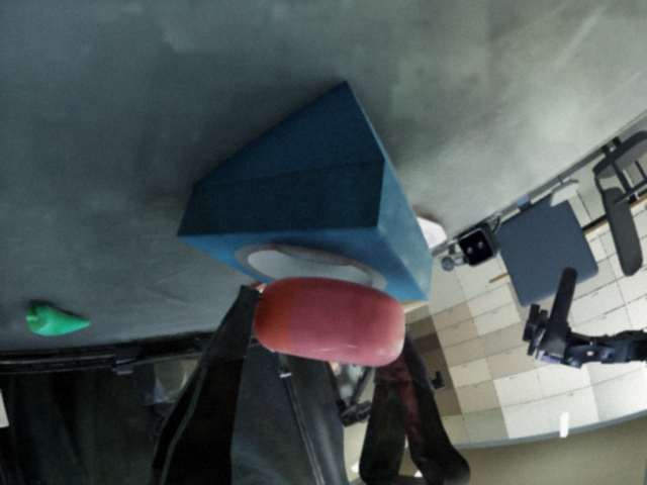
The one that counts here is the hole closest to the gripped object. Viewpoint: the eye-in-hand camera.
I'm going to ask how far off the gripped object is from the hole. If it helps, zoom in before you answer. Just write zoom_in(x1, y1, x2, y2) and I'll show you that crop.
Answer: zoom_in(180, 50, 550, 420)
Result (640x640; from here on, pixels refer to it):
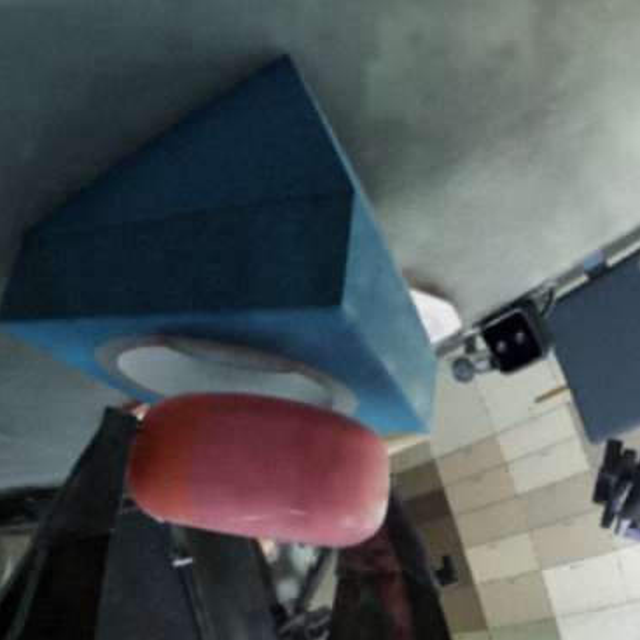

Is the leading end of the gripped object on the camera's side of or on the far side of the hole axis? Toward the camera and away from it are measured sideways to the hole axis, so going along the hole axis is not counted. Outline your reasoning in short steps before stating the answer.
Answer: Leading end at (267, 421), hole at (224, 387)
Gap along the axis ≈ 14.2 mm
Pushed straight in, it lands at (277, 364)
Its miss has a component of 32.7 px towards the camera
Scale that way ≈ 1.06 px/mm
Offset = 32.7 / 1.06 = 30.8 mm
=> camera's side

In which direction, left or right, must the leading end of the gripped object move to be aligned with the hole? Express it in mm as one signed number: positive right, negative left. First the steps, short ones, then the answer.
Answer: Leading end at (267, 421), hole at (224, 387)
Gap along the axis ≈ 14.2 mm
Pushed straight in, it lands at (277, 364)
Its miss has a component of 47.1 px right
Scale that way ≈ 3.78 px/mm
Offset = 47.1 / 3.78 = 12.5 mm
=> -12.5

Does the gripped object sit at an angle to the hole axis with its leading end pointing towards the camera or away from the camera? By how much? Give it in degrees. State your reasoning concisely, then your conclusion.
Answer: If it were straight, the gripped object would be seen about 78° from end-on
It's seen about 77° from end-on
Its tail end leans 78 - 77 = 1° towards the camera, so its leading end points away from the camera
=> 1° away

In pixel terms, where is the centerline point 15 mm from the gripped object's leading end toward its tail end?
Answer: (257, 484)

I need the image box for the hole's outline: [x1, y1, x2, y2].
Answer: [117, 346, 333, 417]

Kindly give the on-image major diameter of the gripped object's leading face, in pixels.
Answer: 222

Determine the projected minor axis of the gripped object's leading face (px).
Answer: 51

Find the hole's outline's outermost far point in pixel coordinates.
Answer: (223, 411)

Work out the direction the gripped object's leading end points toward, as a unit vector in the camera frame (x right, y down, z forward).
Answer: [0.16, -0.92, 0.37]

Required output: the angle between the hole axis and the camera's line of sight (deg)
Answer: 75
